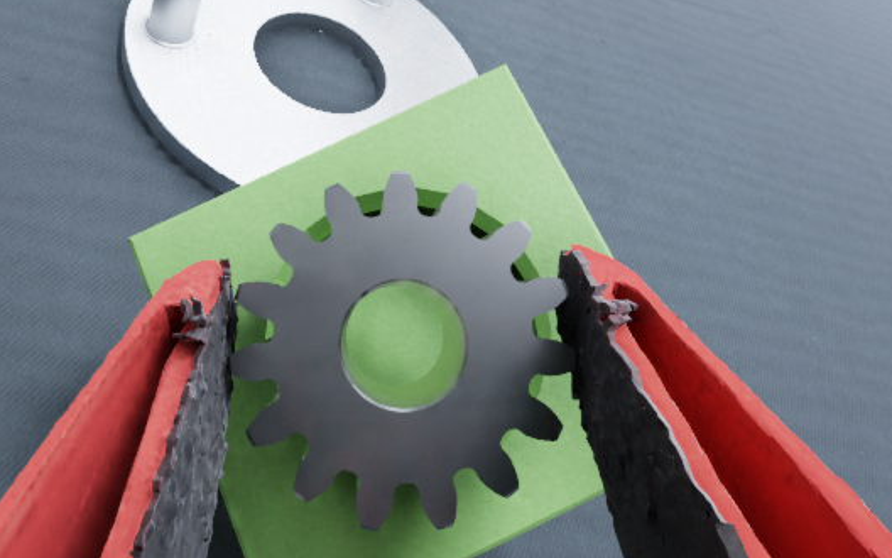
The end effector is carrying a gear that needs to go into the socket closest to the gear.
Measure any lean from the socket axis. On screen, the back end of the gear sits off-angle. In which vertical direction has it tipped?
Down
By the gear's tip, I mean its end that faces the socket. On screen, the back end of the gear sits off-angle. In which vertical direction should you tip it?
Up
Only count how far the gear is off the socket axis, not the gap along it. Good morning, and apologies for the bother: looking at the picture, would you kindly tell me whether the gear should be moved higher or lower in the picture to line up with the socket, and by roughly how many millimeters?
Higher, by 1.8 mm
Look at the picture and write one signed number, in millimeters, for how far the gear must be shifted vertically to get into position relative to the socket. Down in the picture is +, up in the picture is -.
-1.8 mm
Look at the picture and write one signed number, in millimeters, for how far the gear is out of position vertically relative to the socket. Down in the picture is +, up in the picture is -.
+1.8 mm
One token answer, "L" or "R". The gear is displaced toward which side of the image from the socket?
L
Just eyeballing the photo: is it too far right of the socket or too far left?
It's too far left.
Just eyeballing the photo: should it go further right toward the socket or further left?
It should go further right.
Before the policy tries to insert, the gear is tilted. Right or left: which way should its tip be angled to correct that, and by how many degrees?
Right, 4.8 degrees
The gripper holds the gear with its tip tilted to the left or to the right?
The tip is tilted to the left.
